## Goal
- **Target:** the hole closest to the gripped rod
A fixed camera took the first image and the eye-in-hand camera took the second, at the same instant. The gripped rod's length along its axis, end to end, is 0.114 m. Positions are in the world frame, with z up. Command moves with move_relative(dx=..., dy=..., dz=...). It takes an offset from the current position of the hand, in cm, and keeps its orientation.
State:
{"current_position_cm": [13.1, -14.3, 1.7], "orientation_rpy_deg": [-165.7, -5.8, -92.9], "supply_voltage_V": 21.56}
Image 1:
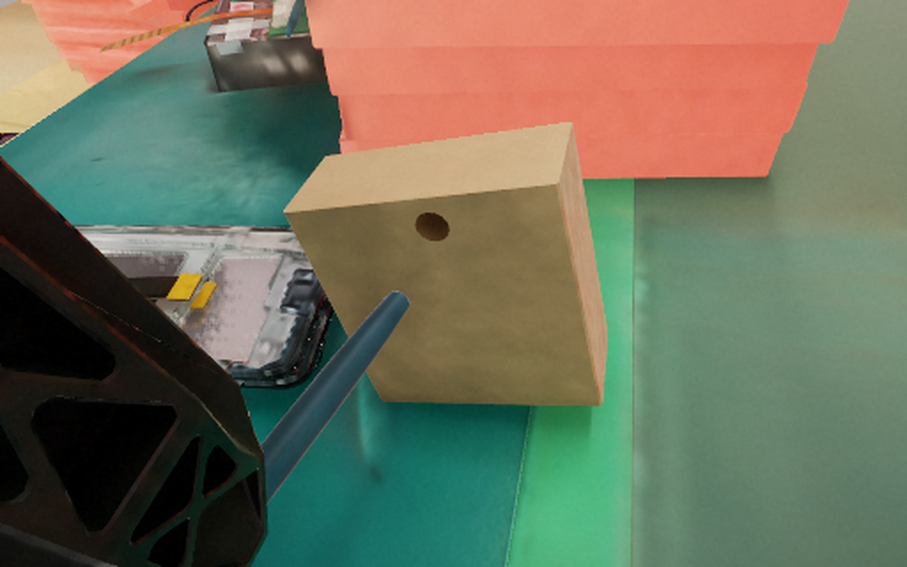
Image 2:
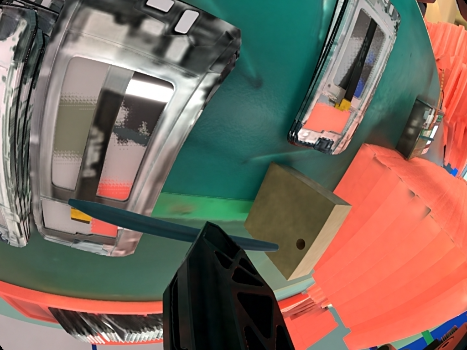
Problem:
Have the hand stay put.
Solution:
move_relative(dx=0.0, dy=0.0, dz=0.0)
